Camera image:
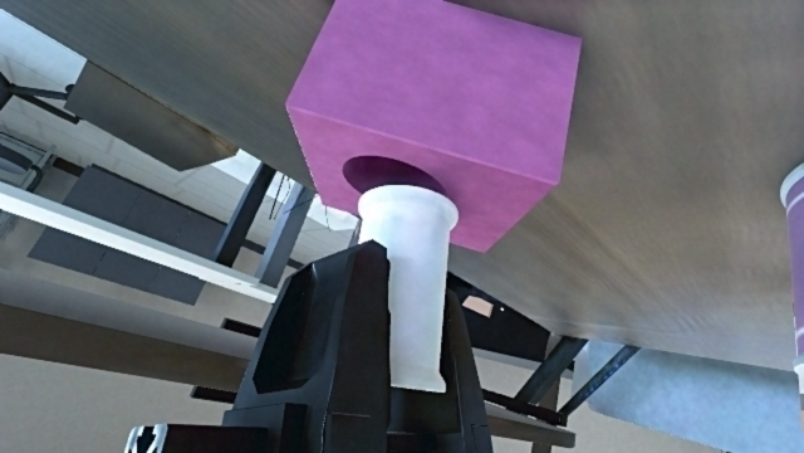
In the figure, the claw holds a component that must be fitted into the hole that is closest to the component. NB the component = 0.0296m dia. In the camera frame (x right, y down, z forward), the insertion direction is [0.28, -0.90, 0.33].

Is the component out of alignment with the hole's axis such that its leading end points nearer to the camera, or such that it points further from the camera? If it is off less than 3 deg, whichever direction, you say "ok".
further

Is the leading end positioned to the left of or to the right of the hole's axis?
right

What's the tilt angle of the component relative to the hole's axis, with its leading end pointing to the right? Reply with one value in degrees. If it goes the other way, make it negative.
-8

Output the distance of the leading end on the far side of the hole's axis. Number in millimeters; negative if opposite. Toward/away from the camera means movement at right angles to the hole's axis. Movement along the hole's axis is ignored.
0.0
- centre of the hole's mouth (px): [394, 187]
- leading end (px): [408, 210]
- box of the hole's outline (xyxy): [342, 155, 447, 212]
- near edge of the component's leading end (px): [416, 185]
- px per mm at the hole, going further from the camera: 1.4
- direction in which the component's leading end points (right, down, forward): [0.12, -0.90, 0.41]
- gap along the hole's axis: 5.9 mm
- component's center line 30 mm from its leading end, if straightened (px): [377, 308]
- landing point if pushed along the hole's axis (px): [413, 193]
